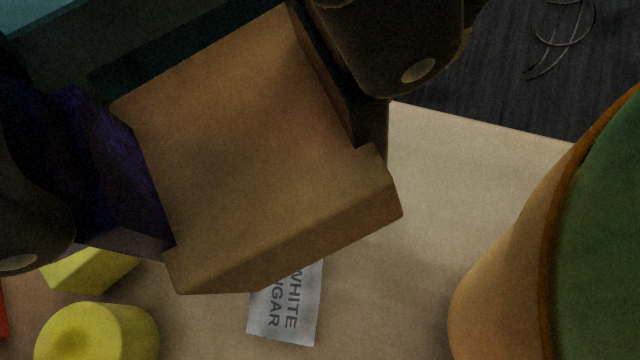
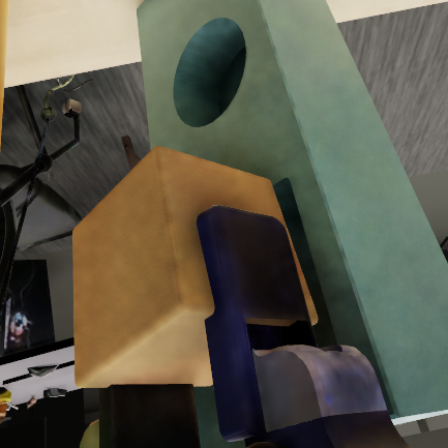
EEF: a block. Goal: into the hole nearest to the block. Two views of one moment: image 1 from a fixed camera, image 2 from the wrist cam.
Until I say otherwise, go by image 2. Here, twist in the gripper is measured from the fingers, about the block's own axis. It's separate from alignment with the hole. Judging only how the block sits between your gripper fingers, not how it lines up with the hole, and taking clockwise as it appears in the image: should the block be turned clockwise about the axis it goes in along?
Yes

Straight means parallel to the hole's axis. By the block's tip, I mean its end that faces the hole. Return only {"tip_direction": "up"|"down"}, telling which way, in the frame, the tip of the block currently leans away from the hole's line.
{"tip_direction": "down"}

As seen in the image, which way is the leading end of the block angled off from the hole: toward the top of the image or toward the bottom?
bottom

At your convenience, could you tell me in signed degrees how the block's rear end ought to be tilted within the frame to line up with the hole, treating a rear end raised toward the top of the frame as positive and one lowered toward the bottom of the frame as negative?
-3°

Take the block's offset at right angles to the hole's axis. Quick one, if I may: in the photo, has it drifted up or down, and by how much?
Up, 0.7 mm

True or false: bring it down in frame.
True

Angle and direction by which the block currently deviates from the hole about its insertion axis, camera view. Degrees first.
7° counterclockwise
